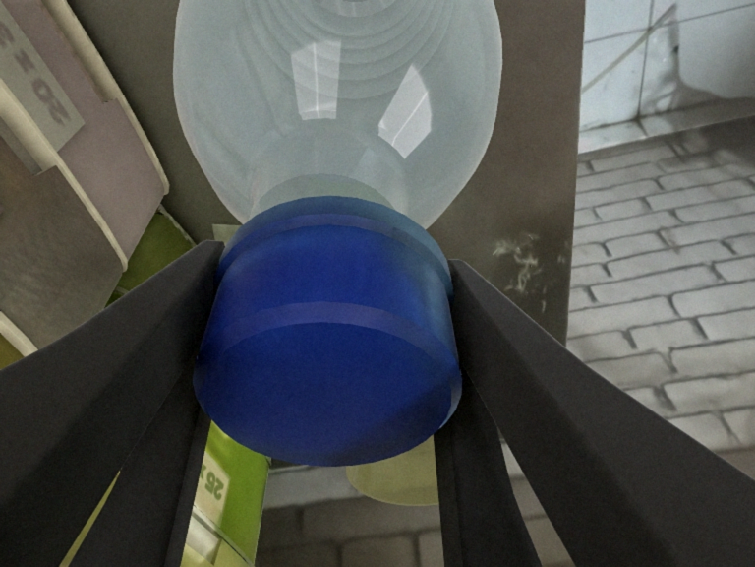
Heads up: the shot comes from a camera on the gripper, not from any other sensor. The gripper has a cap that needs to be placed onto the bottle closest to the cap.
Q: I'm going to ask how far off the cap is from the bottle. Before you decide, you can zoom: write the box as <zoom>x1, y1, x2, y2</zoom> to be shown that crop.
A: <zoom>90, 80, 490, 480</zoom>
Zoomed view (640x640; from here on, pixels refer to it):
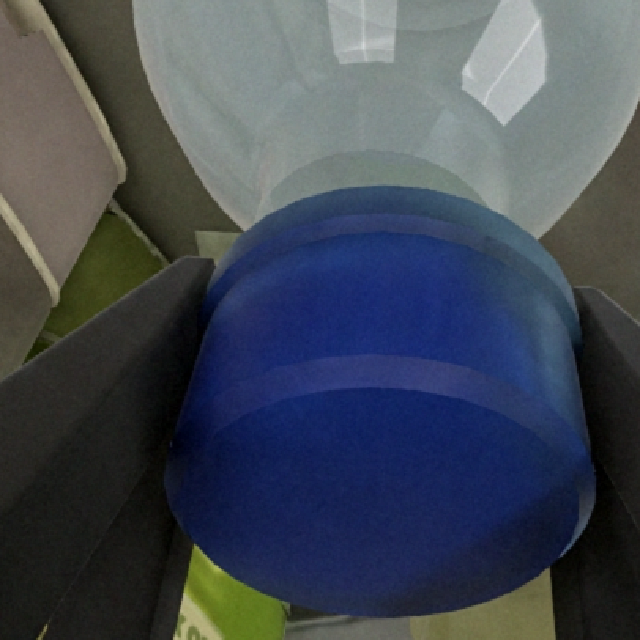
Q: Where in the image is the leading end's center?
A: (392,342)
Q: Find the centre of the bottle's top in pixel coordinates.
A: (378,261)
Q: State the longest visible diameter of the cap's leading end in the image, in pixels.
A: 374
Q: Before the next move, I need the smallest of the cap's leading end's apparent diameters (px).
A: 271
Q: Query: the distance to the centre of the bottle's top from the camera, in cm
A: 8.4 cm
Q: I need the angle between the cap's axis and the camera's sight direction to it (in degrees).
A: 44
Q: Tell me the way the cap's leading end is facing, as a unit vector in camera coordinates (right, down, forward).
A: [-0.02, -0.68, 0.74]
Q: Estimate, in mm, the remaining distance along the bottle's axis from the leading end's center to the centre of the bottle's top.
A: 10.3 mm
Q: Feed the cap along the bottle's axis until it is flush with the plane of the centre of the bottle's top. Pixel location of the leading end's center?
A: (397,276)
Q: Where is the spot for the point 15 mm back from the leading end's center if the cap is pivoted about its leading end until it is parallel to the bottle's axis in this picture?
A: (385,468)
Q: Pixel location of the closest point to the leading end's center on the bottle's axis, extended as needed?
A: (372,328)
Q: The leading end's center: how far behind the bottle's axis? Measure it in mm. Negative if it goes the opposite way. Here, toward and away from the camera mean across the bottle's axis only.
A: 1.7
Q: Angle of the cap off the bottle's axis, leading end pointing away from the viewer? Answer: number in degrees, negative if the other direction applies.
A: -1
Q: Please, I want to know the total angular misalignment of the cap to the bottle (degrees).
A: 1
